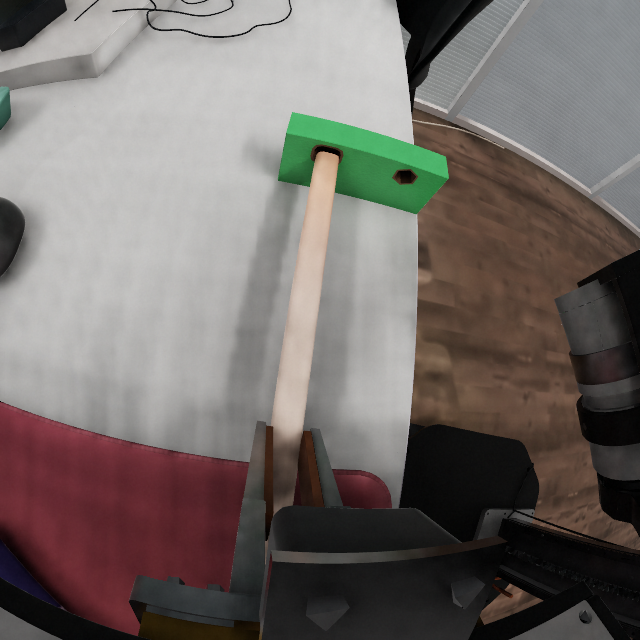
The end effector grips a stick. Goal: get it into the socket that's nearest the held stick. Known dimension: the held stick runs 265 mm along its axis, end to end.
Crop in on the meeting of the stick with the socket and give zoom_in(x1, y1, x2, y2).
zoom_in(280, 120, 380, 220)
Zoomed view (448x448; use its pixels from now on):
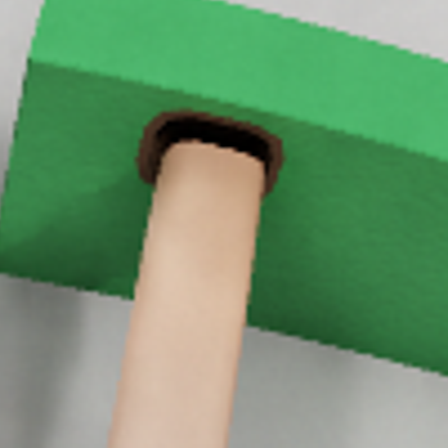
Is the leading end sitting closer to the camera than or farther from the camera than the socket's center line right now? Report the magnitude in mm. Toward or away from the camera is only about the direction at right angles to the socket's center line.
Farther, 2.8 mm
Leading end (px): (210, 176)
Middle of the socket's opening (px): (209, 159)
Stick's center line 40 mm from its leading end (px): (171, 416)
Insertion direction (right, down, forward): [0.11, -0.96, 0.27]
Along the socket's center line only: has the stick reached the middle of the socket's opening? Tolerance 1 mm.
Yes
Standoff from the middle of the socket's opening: 0.5 mm
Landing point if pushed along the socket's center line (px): (211, 174)
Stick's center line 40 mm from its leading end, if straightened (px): (174, 421)
